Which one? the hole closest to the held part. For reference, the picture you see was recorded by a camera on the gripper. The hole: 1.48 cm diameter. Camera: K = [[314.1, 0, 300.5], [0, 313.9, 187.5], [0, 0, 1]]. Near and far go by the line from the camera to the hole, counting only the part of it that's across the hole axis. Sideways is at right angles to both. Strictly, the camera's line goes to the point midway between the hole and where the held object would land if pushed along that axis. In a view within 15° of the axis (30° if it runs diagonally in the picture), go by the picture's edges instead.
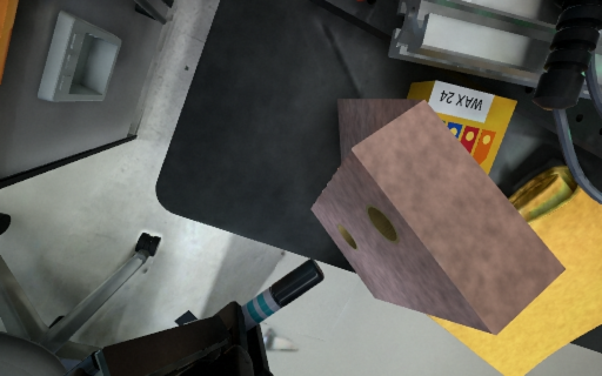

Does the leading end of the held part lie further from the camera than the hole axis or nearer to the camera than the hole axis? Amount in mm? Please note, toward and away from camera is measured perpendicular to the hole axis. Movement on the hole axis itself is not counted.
Unclear from this view: probably between 10.0 mm nearer and 2.0 mm further. I'd look again from closer, or from another side.

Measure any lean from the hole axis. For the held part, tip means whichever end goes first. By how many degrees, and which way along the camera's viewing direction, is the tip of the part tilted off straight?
16° toward the camera

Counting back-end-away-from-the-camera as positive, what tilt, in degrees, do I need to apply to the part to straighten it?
-16 degrees
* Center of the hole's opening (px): (347, 237)
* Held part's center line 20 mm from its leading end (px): (286, 290)
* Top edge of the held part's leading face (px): (311, 257)
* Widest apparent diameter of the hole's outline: 29 px
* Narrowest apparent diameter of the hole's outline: 7 px
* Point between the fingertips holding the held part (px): (232, 323)
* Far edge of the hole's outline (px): (344, 239)
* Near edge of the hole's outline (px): (350, 234)
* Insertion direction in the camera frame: [0.81, -0.54, 0.21]
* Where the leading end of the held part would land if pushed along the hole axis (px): (353, 242)
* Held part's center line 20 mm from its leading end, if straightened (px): (285, 292)
